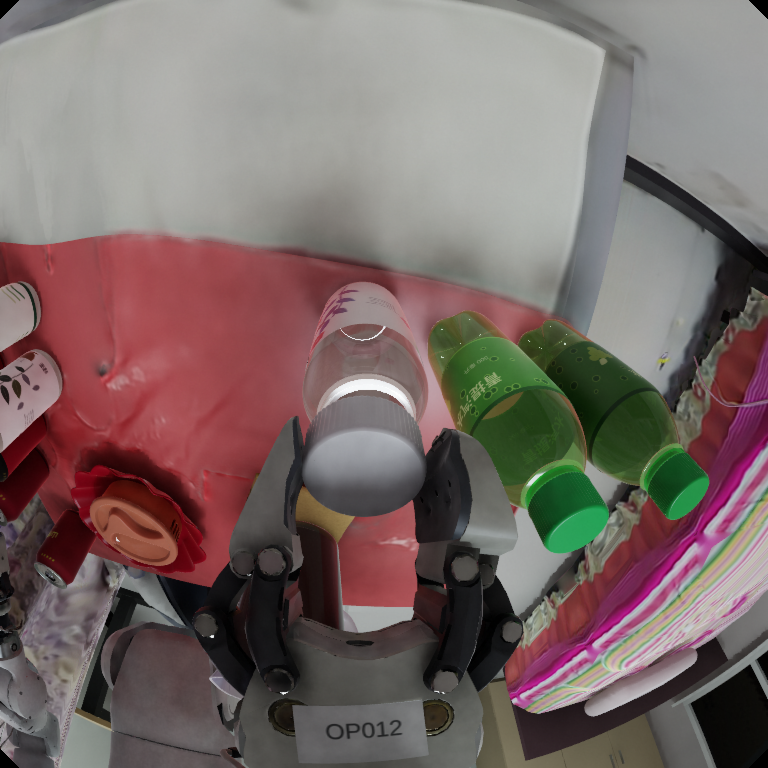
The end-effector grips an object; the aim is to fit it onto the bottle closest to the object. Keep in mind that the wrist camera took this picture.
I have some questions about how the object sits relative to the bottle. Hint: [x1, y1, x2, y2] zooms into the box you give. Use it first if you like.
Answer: [290, 310, 520, 540]
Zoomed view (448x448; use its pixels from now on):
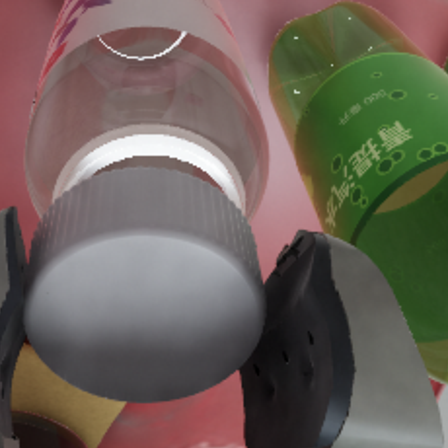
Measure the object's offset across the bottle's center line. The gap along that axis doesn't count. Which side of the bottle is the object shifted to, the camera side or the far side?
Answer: The camera side, 7 mm.
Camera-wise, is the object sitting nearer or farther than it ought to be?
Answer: nearer
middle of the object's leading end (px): (143, 262)
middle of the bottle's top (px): (149, 228)
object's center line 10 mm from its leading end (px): (143, 298)
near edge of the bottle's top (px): (147, 142)
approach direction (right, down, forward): [-0.06, -0.46, 0.88]
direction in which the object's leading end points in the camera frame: [-0.05, -0.48, 0.87]
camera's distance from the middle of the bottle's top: 15.5 cm
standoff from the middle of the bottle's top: 22 mm
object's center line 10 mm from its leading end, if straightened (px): (144, 297)
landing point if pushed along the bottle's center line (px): (141, 201)
